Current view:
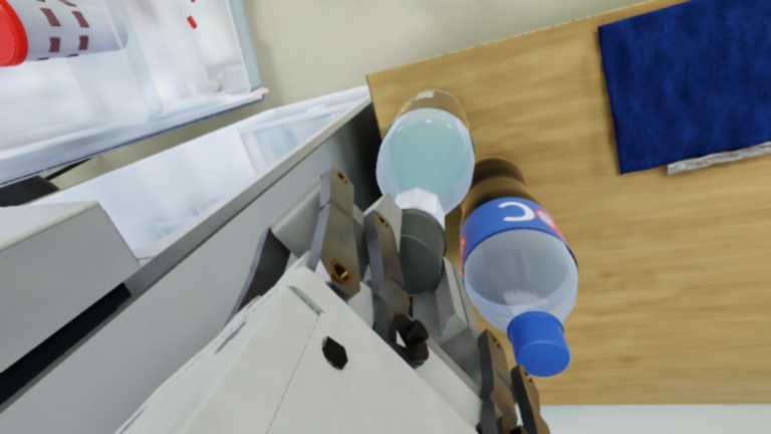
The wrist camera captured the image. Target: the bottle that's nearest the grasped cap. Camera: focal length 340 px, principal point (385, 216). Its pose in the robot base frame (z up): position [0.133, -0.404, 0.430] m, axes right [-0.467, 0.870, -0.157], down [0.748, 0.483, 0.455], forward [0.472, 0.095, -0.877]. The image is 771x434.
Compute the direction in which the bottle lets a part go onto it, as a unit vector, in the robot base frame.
[0.00, 0.00, -1.00]

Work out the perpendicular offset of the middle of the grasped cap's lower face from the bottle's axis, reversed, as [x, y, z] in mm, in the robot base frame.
[-4.9, -1.1, 0.0]

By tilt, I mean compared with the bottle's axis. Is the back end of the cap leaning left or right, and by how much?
Left, 4°

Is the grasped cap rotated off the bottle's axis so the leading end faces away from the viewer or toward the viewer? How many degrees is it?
3° away

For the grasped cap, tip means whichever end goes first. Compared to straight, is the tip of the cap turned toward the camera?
No

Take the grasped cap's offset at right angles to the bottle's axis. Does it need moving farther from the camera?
No.

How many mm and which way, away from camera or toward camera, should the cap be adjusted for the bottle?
5.0 mm toward the camera.
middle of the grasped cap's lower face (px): (411, 241)
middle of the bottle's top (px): (414, 230)
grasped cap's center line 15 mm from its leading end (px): (406, 255)
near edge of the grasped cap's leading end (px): (416, 209)
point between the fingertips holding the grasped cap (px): (407, 245)
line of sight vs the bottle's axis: 30°
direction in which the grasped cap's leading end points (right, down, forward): [0.22, -0.40, 0.89]
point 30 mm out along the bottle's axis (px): (409, 263)
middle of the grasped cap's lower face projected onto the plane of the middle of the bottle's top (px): (411, 238)
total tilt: 5°
